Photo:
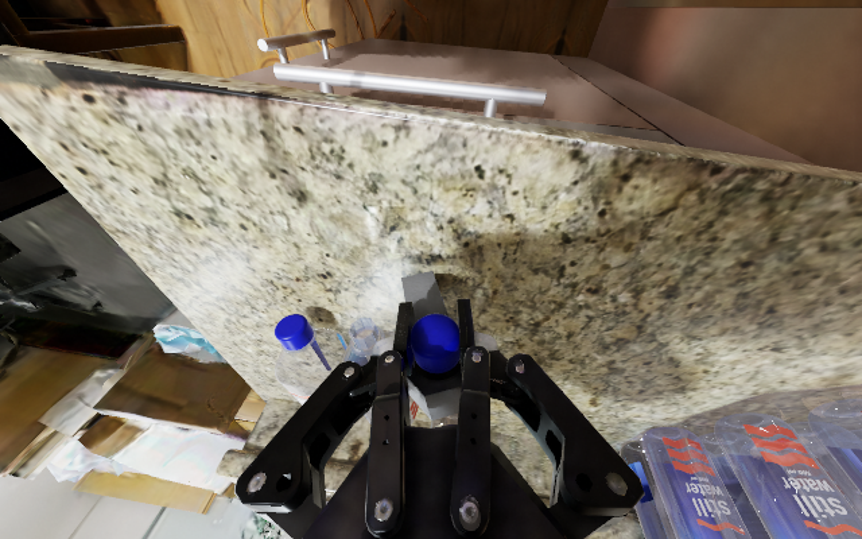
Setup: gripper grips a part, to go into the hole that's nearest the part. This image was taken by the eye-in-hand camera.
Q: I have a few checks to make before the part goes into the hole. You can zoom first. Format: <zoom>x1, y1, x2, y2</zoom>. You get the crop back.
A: <zoom>370, 290, 510, 430</zoom>
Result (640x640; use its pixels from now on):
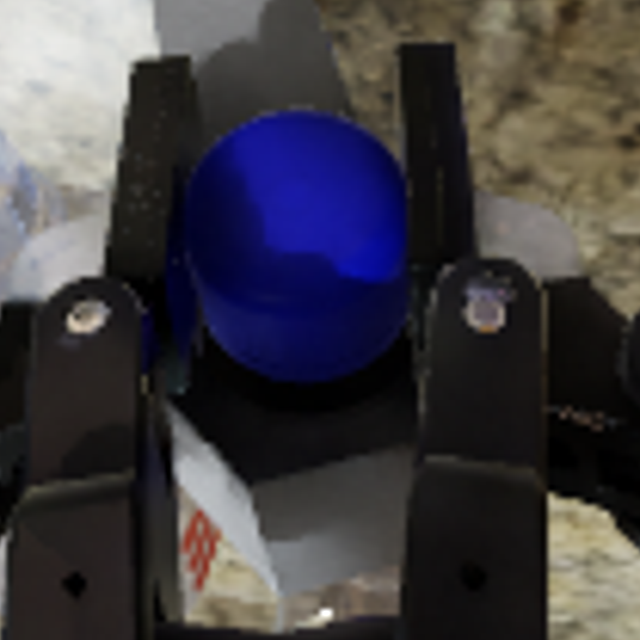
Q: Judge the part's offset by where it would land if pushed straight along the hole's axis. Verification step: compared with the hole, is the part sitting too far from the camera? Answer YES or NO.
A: YES
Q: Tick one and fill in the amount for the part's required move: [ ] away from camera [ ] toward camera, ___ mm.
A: Toward camera, 1.5 mm
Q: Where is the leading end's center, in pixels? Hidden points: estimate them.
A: (307, 278)
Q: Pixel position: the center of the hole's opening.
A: (309, 295)
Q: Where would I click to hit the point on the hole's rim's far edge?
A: (291, 194)
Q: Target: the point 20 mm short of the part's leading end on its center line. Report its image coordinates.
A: (292, 196)
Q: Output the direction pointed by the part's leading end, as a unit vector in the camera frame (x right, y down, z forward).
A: [0.11, 0.71, 0.70]
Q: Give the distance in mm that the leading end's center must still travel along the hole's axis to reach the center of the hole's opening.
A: 1.9 mm
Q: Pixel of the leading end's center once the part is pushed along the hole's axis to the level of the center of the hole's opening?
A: (309, 285)
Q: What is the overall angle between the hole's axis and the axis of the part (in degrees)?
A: 2°
